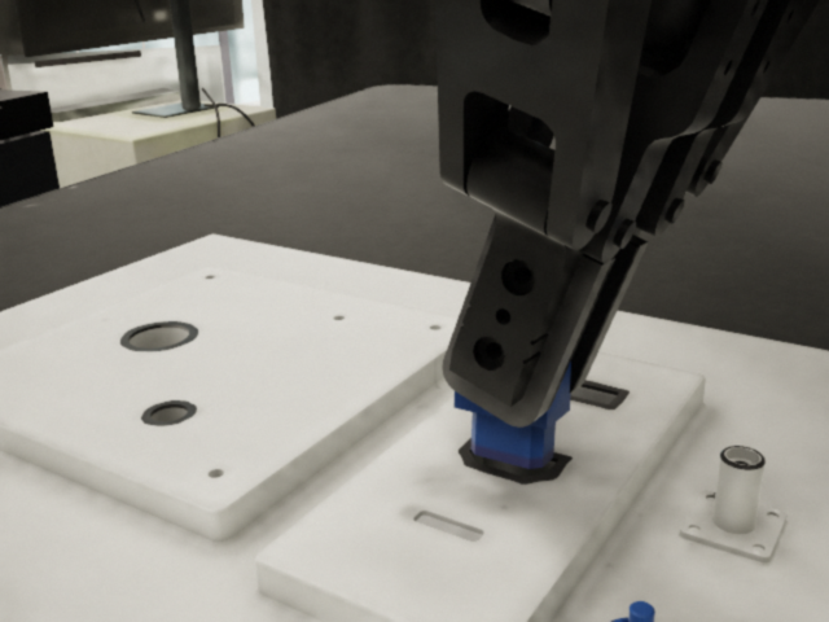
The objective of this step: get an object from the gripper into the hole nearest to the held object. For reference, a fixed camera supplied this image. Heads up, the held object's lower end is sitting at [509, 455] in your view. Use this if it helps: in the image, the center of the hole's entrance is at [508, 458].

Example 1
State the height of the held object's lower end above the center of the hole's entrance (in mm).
2.7

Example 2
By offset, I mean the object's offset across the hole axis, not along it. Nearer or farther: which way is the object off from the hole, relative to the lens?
Nearer

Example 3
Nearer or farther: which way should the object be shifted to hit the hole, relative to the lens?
Farther

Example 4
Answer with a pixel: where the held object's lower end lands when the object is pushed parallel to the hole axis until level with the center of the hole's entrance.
[509, 466]

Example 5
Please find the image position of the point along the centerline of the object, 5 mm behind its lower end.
[510, 433]

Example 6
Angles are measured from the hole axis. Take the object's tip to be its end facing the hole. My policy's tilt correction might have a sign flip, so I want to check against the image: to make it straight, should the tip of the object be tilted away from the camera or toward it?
The tip should be tilted away from the camera.

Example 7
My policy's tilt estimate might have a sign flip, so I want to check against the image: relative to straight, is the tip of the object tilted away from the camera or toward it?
The tip is tilted toward the camera.
